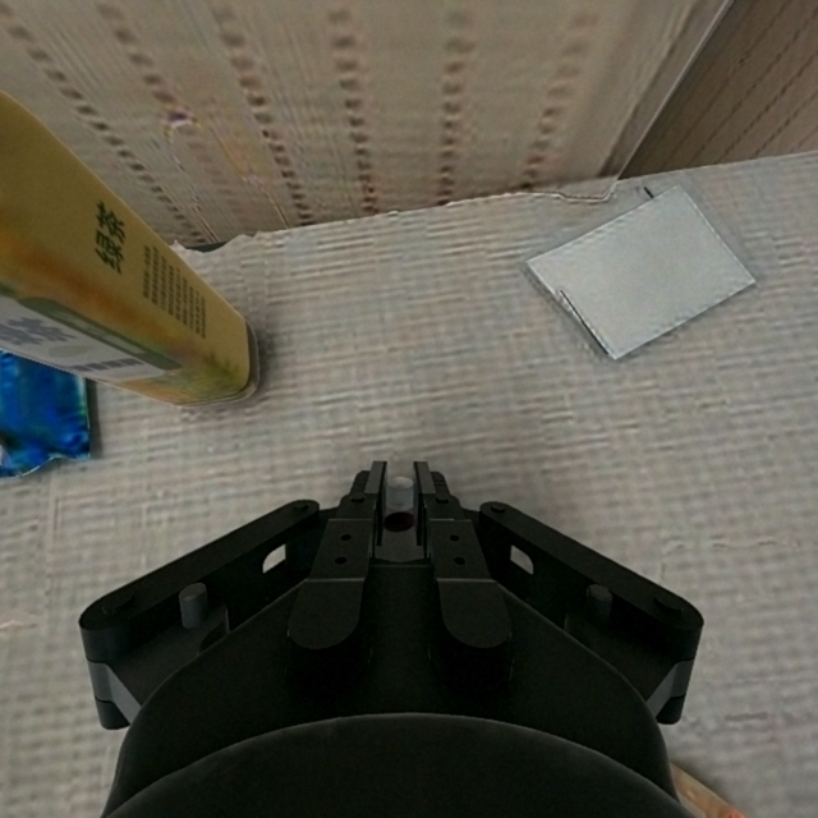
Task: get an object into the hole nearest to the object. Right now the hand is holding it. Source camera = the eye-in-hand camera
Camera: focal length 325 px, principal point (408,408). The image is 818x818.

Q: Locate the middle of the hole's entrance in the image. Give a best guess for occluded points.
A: (398,521)
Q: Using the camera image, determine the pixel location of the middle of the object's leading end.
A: (400,502)
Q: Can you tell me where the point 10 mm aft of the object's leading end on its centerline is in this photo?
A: (400,483)
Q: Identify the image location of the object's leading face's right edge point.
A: (414,502)
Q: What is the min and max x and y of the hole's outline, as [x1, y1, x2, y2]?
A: [383, 512, 414, 531]
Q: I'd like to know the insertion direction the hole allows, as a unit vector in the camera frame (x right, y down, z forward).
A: [0.10, 0.96, 0.27]
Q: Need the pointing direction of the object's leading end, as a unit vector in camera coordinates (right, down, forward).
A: [-0.03, 0.97, 0.25]
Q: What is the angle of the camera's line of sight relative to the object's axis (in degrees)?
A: 60°
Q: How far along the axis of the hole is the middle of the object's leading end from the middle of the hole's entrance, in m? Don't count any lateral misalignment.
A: 0.0097 m
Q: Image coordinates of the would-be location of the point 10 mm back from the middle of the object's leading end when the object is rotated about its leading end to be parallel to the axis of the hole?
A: (397,484)
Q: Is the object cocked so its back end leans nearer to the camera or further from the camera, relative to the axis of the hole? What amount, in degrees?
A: further, 1°
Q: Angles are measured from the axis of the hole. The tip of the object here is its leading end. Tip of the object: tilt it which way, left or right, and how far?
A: 7° to the right
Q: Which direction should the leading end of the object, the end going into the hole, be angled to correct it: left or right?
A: right
